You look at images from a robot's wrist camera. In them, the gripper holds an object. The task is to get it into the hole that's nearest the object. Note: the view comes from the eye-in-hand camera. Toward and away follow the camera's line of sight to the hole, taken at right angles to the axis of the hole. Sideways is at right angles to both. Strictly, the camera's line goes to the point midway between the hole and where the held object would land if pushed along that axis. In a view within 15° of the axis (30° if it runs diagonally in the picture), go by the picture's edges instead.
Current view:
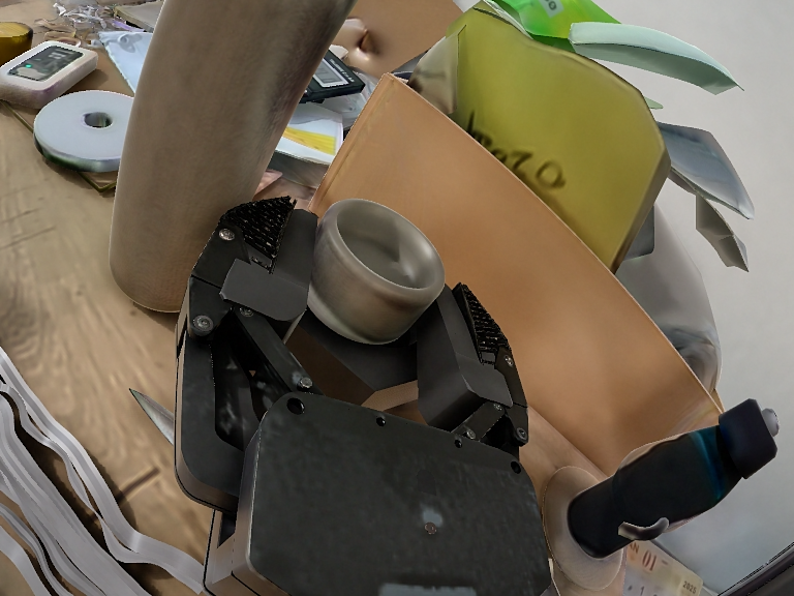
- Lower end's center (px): (352, 295)
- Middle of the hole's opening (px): (374, 295)
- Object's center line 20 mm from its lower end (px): (372, 267)
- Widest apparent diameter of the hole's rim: 122 px
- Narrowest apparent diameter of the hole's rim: 75 px
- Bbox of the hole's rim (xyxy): [318, 250, 424, 347]
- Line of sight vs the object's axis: 51°
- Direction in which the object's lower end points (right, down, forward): [-0.52, 0.63, 0.57]
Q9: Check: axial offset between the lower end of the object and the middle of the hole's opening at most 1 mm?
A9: Yes
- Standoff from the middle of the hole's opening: 0.8 mm
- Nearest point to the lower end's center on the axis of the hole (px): (375, 294)
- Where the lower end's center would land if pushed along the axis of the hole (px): (352, 296)
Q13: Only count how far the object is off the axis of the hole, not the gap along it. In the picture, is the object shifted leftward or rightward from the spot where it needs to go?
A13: It's shifted leftward.
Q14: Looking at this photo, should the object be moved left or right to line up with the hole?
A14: It should be moved right.
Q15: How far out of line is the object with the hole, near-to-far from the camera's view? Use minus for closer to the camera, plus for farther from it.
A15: -11.3 mm
